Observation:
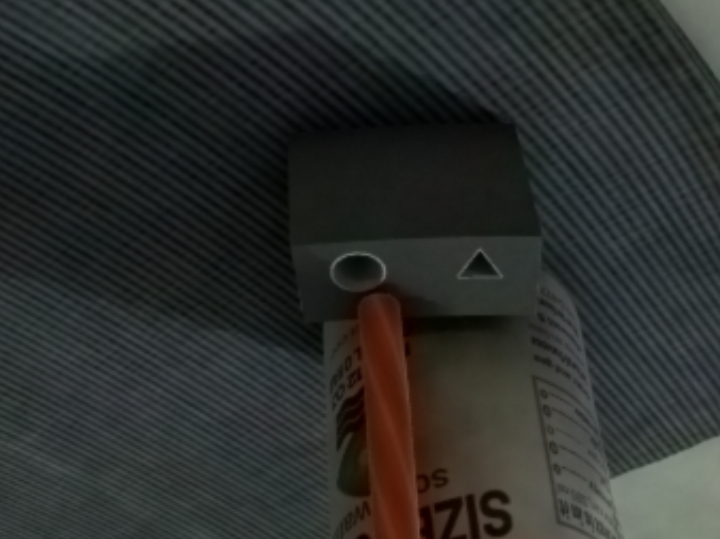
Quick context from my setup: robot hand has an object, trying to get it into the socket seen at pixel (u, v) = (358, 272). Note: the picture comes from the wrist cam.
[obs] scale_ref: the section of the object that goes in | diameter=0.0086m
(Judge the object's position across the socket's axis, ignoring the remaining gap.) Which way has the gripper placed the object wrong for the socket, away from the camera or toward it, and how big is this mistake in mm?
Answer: Away from the camera, 8 mm.
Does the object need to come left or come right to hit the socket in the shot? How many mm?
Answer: Left, 4 mm
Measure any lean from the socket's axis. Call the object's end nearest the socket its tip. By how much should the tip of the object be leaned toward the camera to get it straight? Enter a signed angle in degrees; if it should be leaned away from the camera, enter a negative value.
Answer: -5°
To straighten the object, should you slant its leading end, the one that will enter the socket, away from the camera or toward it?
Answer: away
